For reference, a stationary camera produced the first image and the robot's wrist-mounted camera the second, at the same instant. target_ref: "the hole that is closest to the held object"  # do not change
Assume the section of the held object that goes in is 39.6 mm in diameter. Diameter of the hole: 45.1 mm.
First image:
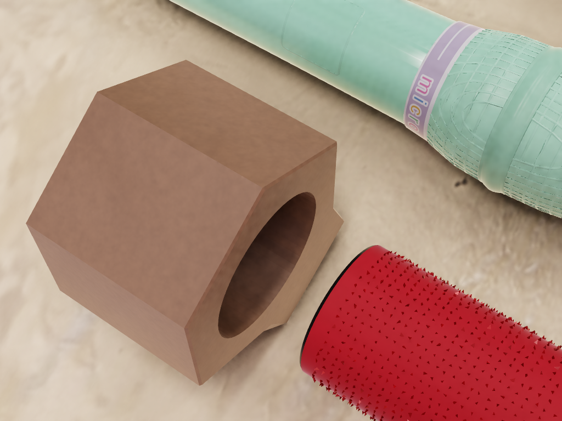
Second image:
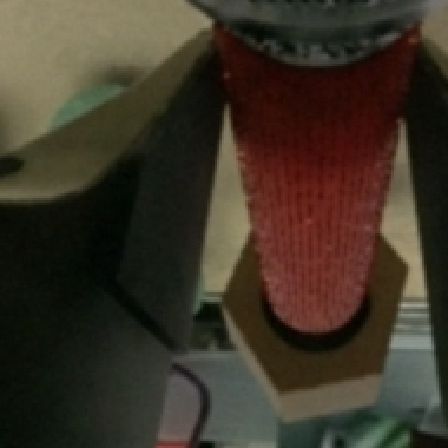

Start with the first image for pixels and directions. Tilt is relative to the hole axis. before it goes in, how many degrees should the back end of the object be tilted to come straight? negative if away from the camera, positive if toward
-3°
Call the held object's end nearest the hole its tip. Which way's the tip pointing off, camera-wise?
Away from the camera.
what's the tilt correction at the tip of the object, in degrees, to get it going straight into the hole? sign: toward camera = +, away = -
+3°
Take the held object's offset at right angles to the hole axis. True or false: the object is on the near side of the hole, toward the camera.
True
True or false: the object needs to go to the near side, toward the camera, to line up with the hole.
False
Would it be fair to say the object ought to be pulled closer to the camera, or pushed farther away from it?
pushed
